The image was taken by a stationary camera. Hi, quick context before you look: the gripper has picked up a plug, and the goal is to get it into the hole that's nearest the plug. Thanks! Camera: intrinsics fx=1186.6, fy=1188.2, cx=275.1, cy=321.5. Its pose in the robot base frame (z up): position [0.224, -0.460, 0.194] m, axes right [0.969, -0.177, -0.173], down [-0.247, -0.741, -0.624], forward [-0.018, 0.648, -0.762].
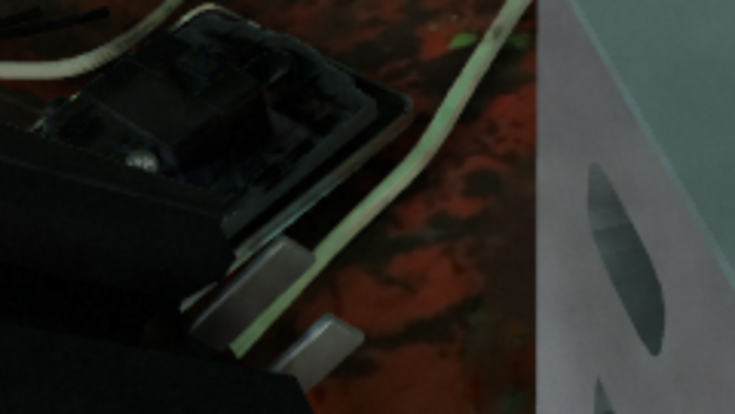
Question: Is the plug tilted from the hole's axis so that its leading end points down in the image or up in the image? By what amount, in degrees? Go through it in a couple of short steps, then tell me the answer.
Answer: Leading end at (323, 284)
10 mm back along its center line: (260, 344)
If it were straight, that would be at (234, 307)
The difference has a component of 42.4 px down in the image
At about 9.09 px/mm, that's 42.4 / 9.09 = 4.7 mm
Its tail end leans asin(4.7 / 10) = 28° that way, so its leading end points up in the image
=> up, 28 deg
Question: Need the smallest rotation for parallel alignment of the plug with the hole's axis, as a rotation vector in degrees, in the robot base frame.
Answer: [0, 31, -11]
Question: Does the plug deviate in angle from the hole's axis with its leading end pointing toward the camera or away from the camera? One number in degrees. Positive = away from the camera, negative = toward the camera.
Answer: -18
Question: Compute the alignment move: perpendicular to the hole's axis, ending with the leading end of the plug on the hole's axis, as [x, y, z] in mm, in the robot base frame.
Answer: [0.0, -2.4, -5.4]
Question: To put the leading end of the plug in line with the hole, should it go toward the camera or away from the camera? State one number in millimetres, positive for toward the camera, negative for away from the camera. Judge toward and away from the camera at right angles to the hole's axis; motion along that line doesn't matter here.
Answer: -2.5
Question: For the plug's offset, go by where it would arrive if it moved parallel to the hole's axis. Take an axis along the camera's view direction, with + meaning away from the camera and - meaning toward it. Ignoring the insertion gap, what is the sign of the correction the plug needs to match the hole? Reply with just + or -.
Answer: +
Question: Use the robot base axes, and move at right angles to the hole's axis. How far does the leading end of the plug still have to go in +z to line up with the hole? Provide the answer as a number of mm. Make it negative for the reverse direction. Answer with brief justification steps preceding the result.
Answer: Move down in the image ≈ 5.3 mm, along [0.00, -0.76, -0.65]
Move away from the camera ≈ 2.5 mm, along [0.00, 0.65, -0.76]
z: 5.3 × -0.65 + 2.5 × -0.76 = -5.3 mm
=> -5.3
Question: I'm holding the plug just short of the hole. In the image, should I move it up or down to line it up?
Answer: down
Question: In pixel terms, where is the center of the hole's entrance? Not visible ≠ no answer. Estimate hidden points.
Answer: (623, 257)
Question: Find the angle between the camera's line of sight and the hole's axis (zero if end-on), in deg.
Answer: 74 deg
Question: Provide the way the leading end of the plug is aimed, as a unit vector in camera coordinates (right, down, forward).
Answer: [0.70, -0.66, -0.29]
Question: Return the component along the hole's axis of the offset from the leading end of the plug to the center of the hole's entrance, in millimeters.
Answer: 32.9 mm
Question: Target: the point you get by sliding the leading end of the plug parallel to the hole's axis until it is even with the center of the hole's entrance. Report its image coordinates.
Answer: (617, 209)
